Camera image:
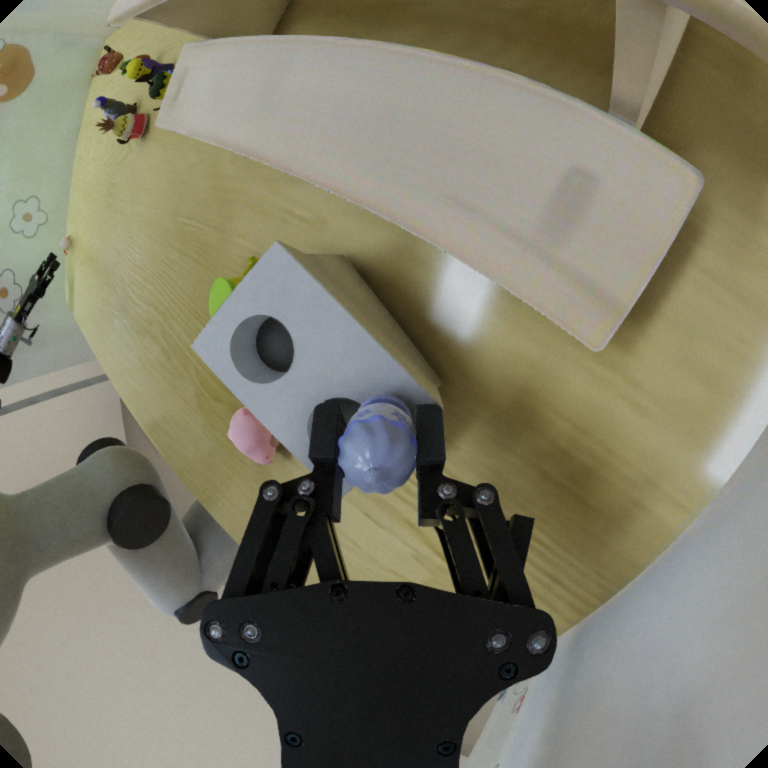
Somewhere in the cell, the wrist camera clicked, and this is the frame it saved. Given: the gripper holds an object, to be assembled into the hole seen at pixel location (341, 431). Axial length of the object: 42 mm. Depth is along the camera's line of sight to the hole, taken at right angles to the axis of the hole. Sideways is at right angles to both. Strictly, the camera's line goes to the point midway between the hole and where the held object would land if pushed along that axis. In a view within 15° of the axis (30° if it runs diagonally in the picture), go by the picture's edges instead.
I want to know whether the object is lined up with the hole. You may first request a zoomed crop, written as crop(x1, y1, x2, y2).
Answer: crop(260, 290, 540, 570)
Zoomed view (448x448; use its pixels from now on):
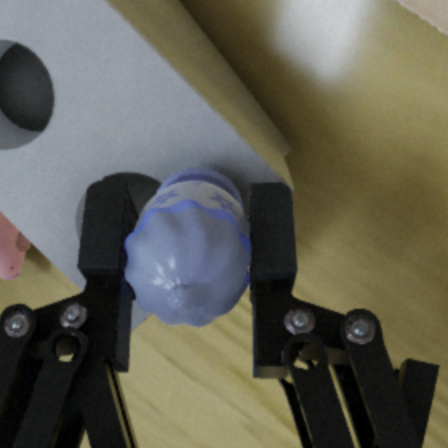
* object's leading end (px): (198, 208)
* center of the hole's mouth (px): (130, 226)
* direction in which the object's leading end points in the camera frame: [0.07, -0.27, 0.96]
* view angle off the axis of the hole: 22 degrees
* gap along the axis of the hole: 2.9 mm
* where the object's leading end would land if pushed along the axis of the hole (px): (199, 204)

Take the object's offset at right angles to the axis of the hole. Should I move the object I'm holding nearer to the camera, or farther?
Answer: I should move it farther.

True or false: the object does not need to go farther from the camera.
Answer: False

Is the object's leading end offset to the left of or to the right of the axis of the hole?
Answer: right

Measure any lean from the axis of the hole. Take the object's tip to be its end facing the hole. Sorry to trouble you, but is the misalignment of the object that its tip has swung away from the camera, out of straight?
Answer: No

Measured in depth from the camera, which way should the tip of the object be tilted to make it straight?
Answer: Away from the camera

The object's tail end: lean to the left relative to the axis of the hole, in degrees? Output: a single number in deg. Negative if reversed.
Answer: -2

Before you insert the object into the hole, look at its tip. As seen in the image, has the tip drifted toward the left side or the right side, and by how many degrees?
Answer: The left side, 2 degrees
